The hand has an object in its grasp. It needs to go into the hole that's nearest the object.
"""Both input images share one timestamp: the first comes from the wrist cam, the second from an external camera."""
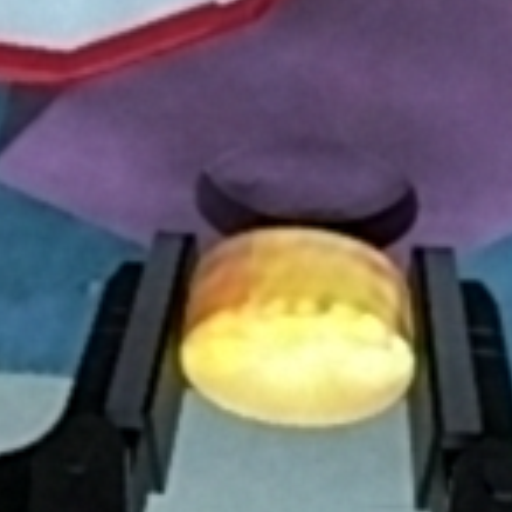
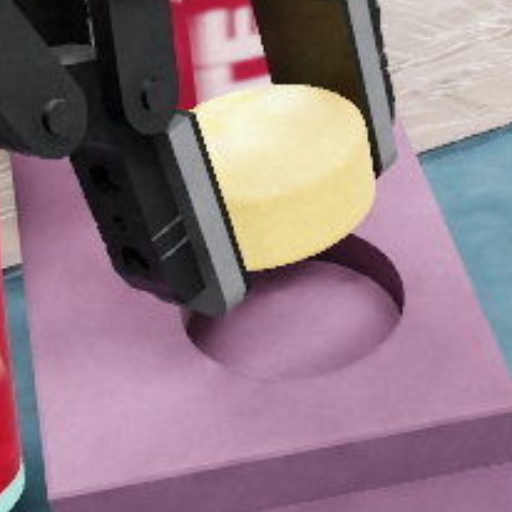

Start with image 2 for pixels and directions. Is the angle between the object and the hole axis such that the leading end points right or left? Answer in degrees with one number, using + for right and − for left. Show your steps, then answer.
Leading end at [272, 213]
10 mm back along its center line: [261, 167]
If it were straight, that would be at [269, 171]
The difference has a component of 6.9 px left
At about 5.54 px/mm, that's 6.9 / 5.54 = 1.2 mm
Its tail end leans asin(1.2 / 10) = 7° that way, so its leading end points right
Answer: 7
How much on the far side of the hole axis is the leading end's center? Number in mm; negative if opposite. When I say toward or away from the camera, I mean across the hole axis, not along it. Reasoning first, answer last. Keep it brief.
Image 2: leading end at [272, 213], hole at [291, 297]
Image 1: leading end at [298, 291], hole at [305, 206]
Let g be the gap along the axis, d the offset away from image 2's camera, and s the offset to the right in image 2
s ≈ -2.5 mm
In image 2 it looks 15.7 mm out along the axis: 0.72 g + 0.69 d = 15.7
In image 1 it looks 15.1 mm out along the axis: 0.84 g - 0.36 d + 0.4 s = 15.1
Solving: g = 20.0 mm, d = 1.9 mm
Answer: 1.9
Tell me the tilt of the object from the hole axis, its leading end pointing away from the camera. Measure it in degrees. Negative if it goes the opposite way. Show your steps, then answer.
If it were straight, the object would be seen about 50° from end-on
It's seen about 58° from end-on
Its tail end leans 58 - 50 = 8° farther from the camera, so its leading end points closer to the camera
Answer: -8
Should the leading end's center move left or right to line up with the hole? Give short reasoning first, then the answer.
Leading end at [272, 213], hole at [291, 297]
Gap along the axis ≈ 19.9 mm
Pushed straight in, it lands at [278, 291]
Its miss has a component of 12.6 px left
Scale that way ≈ 5.08 px/mm
Offset = 12.6 / 5.08 = 2.5 mm
Answer: Right
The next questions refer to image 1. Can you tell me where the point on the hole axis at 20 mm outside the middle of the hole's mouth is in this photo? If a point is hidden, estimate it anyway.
[299, 300]
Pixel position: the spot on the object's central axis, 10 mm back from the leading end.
[295, 340]
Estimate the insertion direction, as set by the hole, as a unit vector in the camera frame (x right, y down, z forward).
[0.07, -0.79, 0.61]
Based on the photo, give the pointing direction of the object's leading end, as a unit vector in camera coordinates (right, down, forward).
[0.06, -0.67, 0.74]
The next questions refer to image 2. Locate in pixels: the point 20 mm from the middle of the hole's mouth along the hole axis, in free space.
[286, 219]
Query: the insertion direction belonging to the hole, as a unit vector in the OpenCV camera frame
[0.04, 0.64, 0.77]
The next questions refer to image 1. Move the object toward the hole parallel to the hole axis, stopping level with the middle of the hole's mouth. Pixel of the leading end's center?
[305, 197]
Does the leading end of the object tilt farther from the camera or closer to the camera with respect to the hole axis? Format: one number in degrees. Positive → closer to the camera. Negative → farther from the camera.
-10
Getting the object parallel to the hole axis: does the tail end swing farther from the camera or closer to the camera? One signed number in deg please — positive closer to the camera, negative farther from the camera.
-10
